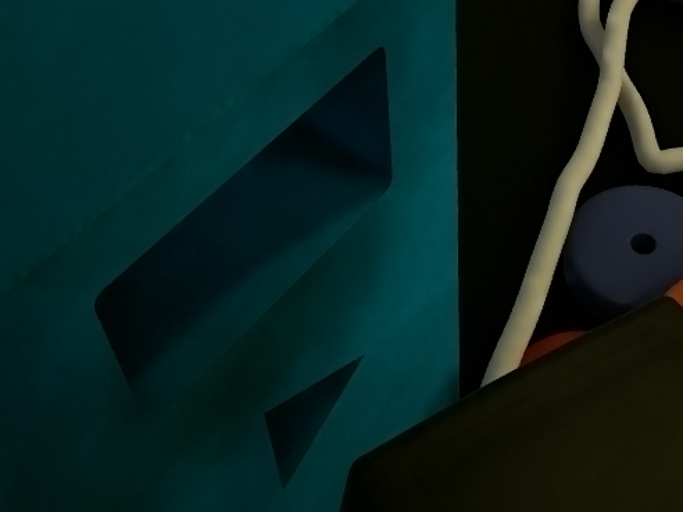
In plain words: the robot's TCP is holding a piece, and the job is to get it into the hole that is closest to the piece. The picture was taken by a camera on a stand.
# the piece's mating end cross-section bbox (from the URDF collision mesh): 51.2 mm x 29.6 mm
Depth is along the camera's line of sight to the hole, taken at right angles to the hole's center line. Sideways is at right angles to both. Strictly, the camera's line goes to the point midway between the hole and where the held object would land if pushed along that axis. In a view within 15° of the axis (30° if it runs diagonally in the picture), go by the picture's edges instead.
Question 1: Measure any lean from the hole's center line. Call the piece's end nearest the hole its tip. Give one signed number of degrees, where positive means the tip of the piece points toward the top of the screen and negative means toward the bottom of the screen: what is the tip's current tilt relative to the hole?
17
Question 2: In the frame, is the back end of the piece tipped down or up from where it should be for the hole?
down
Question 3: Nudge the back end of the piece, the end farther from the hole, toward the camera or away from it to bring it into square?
Away from it
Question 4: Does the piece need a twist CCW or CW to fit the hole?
It needs a 13° twist CCW.
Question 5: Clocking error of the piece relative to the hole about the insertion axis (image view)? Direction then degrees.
CW 13 deg
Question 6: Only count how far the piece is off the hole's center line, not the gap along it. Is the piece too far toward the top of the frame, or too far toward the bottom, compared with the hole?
Too far toward the bottom
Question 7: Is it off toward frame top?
No
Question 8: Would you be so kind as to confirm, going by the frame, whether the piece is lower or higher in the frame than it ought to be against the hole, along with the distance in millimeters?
Lower, 5.8 mm
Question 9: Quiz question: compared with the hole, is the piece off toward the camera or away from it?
Away from it
